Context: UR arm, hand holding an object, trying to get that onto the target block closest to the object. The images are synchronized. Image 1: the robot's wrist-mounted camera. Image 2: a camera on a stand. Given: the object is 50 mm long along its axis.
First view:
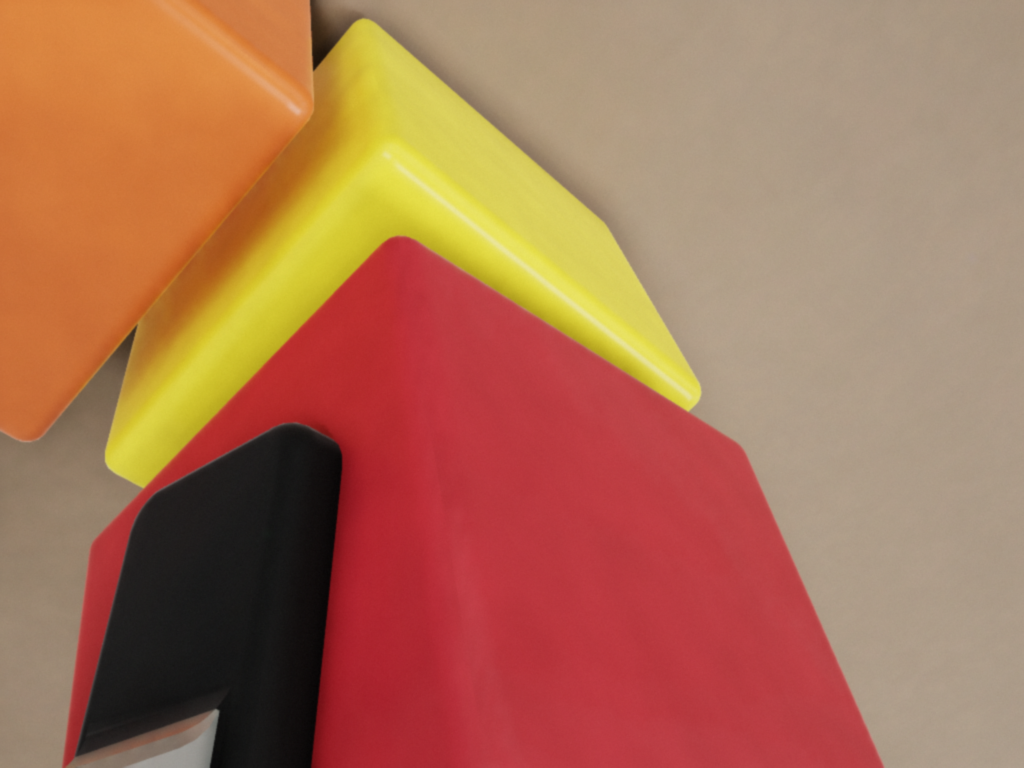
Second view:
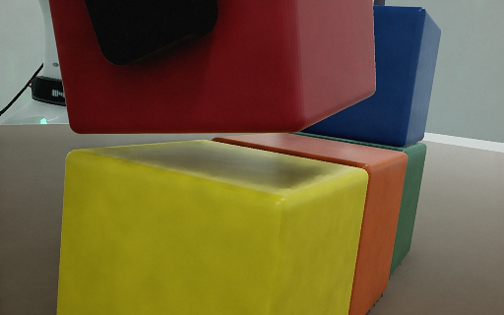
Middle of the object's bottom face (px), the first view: [426, 488]
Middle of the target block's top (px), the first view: [415, 433]
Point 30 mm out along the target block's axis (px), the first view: [445, 625]
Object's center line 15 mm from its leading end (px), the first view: [445, 608]
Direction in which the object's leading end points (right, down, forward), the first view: [-0.18, -0.70, 0.69]
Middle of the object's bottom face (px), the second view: [236, 114]
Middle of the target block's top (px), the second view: [231, 159]
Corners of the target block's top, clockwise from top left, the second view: [62, 148], [202, 138], [371, 168], [284, 199]
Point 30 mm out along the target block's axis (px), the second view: [246, 20]
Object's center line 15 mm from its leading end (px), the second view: [229, 43]
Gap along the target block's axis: 10.1 mm
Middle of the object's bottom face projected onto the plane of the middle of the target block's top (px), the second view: [231, 159]
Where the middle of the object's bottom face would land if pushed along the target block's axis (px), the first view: [417, 433]
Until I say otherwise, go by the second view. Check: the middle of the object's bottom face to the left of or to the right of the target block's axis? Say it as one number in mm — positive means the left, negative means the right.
-0.1
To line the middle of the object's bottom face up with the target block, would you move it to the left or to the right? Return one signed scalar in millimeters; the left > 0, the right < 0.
+0.1
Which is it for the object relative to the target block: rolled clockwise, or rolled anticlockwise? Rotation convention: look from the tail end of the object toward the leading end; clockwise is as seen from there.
Anticlockwise
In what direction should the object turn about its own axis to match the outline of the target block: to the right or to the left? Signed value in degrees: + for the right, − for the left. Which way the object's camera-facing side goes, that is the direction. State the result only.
-2
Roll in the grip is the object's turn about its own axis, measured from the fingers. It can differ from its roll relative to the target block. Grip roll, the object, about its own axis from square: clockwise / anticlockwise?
Anticlockwise
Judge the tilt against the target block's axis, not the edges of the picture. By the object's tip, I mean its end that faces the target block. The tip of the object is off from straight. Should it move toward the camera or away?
toward
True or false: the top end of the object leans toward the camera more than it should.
True
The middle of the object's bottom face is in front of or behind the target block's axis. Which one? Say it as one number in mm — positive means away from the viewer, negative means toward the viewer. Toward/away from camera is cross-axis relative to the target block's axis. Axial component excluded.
-0.3
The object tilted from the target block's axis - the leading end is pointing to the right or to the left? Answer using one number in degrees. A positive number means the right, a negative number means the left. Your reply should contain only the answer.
+12
